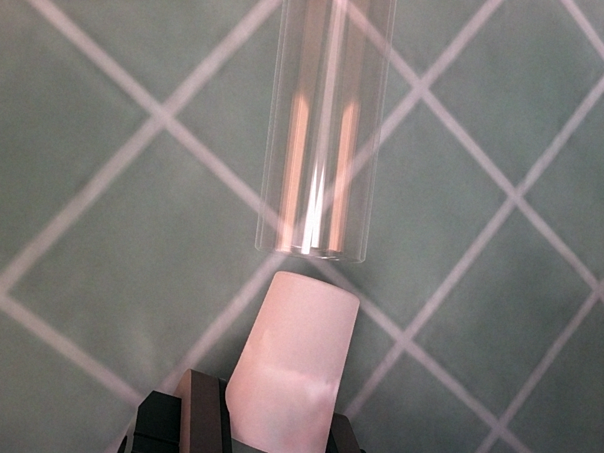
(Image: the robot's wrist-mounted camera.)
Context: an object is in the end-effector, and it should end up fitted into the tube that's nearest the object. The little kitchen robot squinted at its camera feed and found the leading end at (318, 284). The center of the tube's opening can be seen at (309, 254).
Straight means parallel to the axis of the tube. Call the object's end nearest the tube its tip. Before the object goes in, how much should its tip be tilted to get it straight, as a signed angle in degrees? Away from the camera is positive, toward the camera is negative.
-14°
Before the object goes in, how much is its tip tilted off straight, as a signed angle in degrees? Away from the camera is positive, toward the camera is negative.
+14°
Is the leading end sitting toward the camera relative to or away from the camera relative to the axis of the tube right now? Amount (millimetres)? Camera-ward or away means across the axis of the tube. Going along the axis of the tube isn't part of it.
Hard to tell from this view: somewhere between 8.0 mm toward and 2.0 mm away. A closer look or another angle would help.
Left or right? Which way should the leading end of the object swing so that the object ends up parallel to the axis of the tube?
Left
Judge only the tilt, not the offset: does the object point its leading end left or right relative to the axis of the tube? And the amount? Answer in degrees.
Right, 12 deg
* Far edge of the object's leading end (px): (315, 288)
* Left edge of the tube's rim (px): (259, 248)
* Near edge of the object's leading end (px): (321, 280)
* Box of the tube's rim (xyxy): [259, 247, 359, 261]
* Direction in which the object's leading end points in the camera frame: [0.32, -0.93, 0.20]
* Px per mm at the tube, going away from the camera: 0.4
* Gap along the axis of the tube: 5.2 mm
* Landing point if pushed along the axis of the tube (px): (321, 255)
